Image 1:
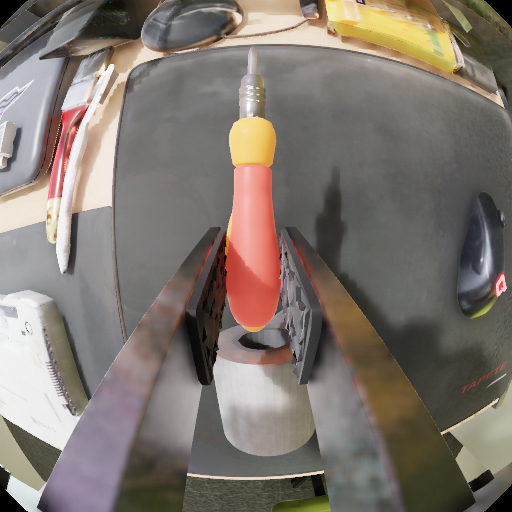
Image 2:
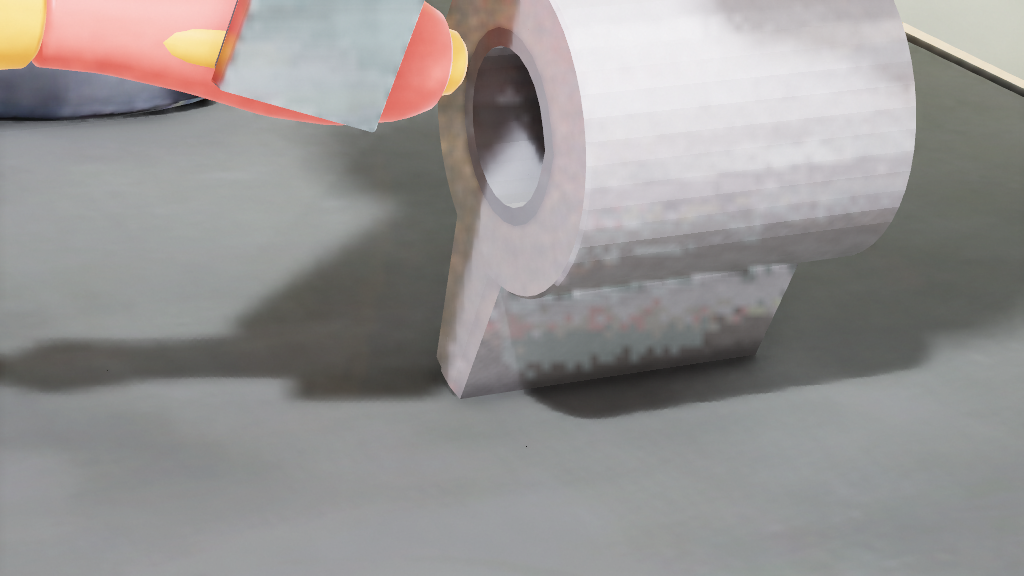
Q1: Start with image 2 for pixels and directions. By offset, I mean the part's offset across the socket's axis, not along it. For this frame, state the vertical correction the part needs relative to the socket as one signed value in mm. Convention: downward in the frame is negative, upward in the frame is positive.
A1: -9.8 mm
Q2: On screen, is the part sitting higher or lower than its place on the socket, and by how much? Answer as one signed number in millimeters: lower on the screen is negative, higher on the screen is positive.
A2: +9.8 mm
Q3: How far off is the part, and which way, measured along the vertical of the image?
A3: 9.8 mm toward the top
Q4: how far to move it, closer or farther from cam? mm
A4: farther, 7.6 mm
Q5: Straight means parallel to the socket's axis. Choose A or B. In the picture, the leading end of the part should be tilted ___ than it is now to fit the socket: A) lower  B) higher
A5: B
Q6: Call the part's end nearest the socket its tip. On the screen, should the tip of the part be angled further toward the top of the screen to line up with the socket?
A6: Yes
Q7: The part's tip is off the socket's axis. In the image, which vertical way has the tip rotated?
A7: Down
